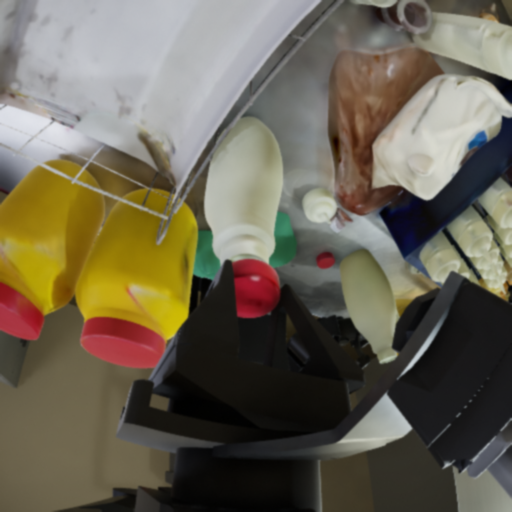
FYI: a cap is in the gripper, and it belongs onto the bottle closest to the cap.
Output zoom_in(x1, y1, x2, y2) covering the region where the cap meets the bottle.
zoom_in(190, 200, 310, 320)
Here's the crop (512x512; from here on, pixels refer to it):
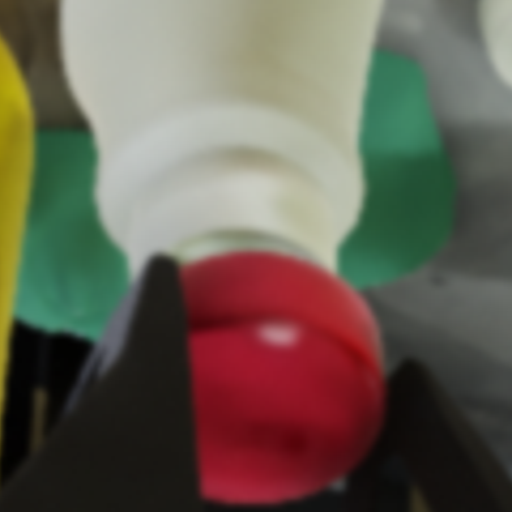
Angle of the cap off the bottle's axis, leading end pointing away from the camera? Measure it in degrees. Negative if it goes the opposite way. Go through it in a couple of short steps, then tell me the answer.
Leading end at (251, 354)
10 mm back along its center line: (251, 400)
If it were straight, that would be at (254, 410)
The difference has a component of 8.3 px nearer to the camera
At about 3.88 px/mm, that's 8.3 / 3.88 = 2.1 mm
Its back end leans asin(2.1 / 10) = 12° that way, so its leading end points further from the camera
Answer: 12
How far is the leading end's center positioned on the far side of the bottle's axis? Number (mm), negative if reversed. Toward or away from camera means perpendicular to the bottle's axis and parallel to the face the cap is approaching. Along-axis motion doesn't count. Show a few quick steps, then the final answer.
Leading end at (251, 354), bottle at (234, 301)
Gap along the axis ≈ 13.7 mm
Pushed straight on, it lands at (247, 283)
Its miss has a component of 17.0 px nearer to the camera
Scale that way ≈ 4.03 px/mm
Offset = 17.0 / 4.03 = 4.2 mm
Answer: -4.2
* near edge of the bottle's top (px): (230, 230)
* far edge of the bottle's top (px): (237, 362)
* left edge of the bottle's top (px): (130, 306)
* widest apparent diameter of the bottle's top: 207 px
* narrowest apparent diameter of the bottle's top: 130 px
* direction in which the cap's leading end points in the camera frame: [-0.03, -0.58, 0.81]
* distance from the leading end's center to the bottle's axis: 4.7 mm
